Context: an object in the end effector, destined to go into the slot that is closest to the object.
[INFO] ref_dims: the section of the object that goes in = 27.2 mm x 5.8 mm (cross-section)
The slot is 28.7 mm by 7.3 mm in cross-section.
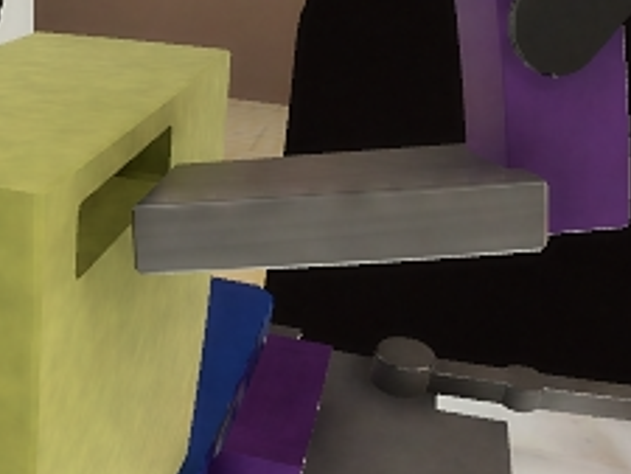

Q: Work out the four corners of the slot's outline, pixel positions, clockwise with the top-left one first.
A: (77, 204), (172, 122), (169, 183), (74, 283)
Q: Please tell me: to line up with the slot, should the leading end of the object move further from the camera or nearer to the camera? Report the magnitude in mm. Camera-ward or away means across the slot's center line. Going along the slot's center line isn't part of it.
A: further, 2.1 mm
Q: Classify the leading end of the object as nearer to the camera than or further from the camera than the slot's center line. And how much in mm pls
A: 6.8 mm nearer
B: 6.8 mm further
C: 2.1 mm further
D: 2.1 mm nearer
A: D
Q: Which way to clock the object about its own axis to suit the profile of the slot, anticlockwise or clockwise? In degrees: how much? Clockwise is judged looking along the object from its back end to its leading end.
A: anticlockwise, 10 deg
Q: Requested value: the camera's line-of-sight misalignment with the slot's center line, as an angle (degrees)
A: 73 deg
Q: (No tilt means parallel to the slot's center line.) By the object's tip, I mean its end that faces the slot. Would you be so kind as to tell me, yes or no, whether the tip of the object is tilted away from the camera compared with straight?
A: No
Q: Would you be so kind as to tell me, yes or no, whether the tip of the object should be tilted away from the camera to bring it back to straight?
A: Yes
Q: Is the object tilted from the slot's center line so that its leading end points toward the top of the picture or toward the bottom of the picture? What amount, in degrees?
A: down, 13 deg
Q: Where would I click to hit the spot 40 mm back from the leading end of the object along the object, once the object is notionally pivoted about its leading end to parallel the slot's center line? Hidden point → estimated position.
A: (568, 280)
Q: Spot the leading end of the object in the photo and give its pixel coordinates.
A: (156, 210)
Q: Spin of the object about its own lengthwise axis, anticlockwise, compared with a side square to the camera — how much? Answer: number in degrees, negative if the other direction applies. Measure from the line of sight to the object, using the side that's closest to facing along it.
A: 10
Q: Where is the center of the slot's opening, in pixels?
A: (131, 192)
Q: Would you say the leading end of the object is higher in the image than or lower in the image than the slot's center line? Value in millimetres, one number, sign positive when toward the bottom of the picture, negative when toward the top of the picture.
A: 1.4
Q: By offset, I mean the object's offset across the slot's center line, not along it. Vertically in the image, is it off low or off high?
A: Low
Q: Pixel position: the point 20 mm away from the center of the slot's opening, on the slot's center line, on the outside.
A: (329, 225)
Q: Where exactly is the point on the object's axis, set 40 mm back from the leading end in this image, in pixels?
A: (562, 183)
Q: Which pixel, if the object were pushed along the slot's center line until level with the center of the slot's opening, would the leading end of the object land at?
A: (122, 205)
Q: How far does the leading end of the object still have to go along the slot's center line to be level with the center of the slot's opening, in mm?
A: 3.4 mm
